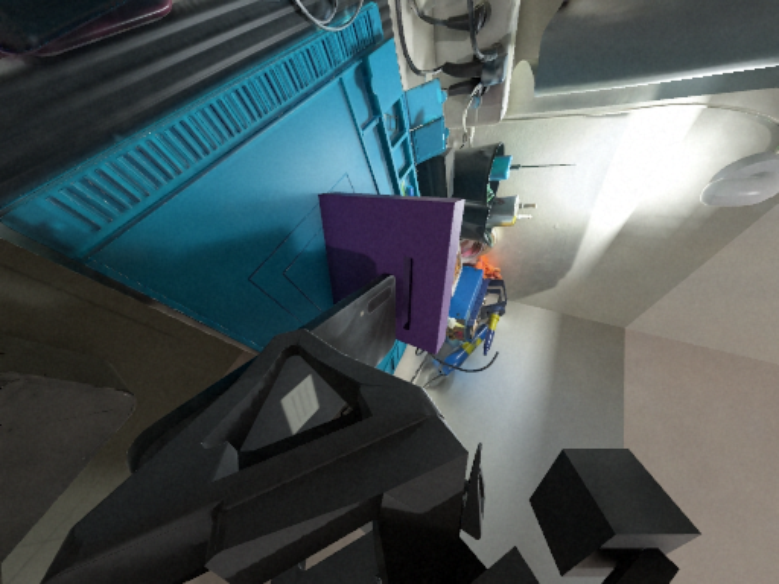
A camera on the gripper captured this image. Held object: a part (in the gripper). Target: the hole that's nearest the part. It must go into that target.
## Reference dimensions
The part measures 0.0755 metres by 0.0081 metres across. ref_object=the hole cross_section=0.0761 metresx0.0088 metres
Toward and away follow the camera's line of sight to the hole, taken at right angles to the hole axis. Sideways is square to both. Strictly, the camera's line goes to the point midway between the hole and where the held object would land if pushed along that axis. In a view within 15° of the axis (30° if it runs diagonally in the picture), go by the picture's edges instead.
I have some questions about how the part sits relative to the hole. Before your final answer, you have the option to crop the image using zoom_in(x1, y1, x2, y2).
zoom_in(200, 220, 510, 530)
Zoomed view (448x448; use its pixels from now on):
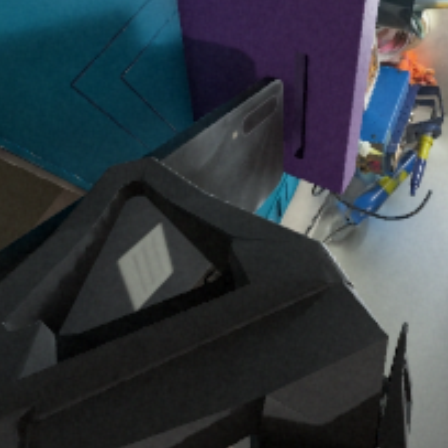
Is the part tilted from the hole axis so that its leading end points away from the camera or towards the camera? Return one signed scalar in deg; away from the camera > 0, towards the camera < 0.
0
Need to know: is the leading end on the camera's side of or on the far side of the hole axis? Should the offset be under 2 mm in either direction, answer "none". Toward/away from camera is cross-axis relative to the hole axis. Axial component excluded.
far side
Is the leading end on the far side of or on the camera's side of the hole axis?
far side
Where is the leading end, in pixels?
(279, 129)
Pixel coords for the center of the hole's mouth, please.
(299, 110)
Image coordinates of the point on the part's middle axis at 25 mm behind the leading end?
(256, 150)
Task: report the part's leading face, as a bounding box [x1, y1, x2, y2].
[273, 78, 284, 172]
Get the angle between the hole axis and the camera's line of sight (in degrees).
38
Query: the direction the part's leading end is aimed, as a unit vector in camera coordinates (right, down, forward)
[0.51, -0.41, 0.75]
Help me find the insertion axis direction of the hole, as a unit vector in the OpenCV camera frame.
[0.52, -0.41, 0.75]
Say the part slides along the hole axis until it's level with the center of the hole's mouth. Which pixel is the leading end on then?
(292, 116)
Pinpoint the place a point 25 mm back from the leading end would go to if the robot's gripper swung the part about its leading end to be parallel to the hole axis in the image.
(256, 150)
